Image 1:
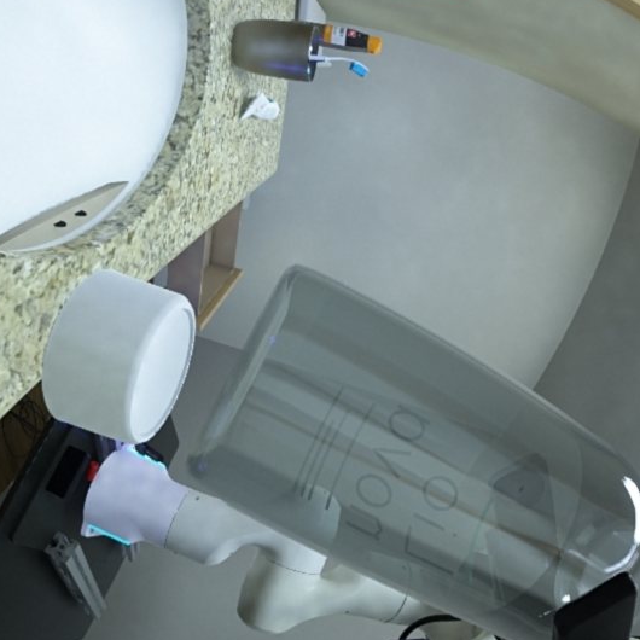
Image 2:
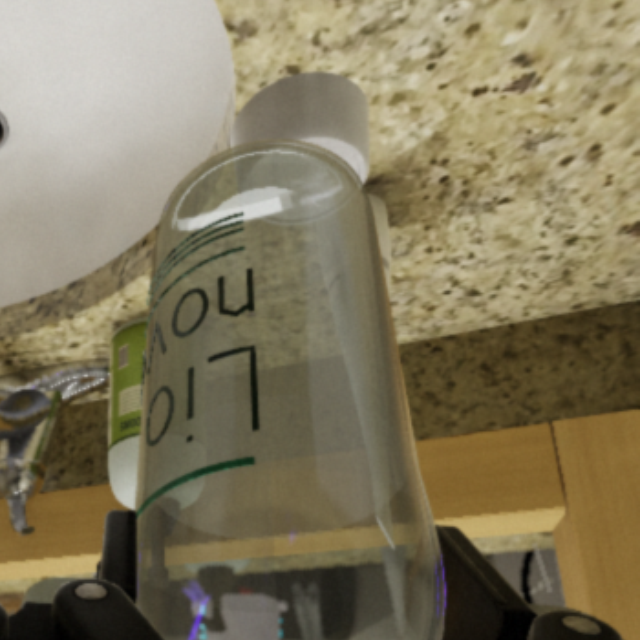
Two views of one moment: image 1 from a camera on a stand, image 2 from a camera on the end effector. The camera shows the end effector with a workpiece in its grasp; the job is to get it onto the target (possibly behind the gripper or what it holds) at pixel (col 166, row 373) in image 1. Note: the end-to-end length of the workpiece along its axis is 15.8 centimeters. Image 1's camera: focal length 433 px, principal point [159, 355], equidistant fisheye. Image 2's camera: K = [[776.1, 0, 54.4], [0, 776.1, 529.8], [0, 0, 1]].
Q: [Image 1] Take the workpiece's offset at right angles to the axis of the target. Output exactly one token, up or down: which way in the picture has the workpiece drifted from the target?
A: up
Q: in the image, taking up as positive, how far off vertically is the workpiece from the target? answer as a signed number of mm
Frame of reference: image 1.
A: +6 mm
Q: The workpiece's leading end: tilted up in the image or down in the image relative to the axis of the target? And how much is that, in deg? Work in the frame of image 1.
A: 9° up
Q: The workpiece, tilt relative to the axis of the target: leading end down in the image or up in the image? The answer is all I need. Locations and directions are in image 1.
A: up
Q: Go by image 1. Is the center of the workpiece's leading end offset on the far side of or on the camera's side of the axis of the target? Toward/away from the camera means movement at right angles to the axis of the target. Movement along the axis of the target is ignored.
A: far side
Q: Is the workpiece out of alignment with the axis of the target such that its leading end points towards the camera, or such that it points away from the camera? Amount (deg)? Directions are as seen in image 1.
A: 6° towards
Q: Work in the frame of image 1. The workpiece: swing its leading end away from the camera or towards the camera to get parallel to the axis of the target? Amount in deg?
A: 6° away
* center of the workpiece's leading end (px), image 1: [238, 368]
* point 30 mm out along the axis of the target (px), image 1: [301, 420]
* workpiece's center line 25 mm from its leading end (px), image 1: [333, 418]
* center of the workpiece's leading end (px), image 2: [259, 230]
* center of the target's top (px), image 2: [303, 185]
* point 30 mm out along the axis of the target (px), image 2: [311, 278]
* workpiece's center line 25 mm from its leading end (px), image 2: [263, 297]
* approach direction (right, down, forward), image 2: [0.04, -0.94, 0.33]
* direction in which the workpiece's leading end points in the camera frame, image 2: [0.10, -0.86, 0.49]
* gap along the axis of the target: 13 mm
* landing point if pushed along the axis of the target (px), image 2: [257, 192]
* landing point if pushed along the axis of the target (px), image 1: [187, 351]
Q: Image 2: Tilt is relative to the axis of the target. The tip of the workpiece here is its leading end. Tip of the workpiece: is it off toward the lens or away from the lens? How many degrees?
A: Away from the lens, 11°
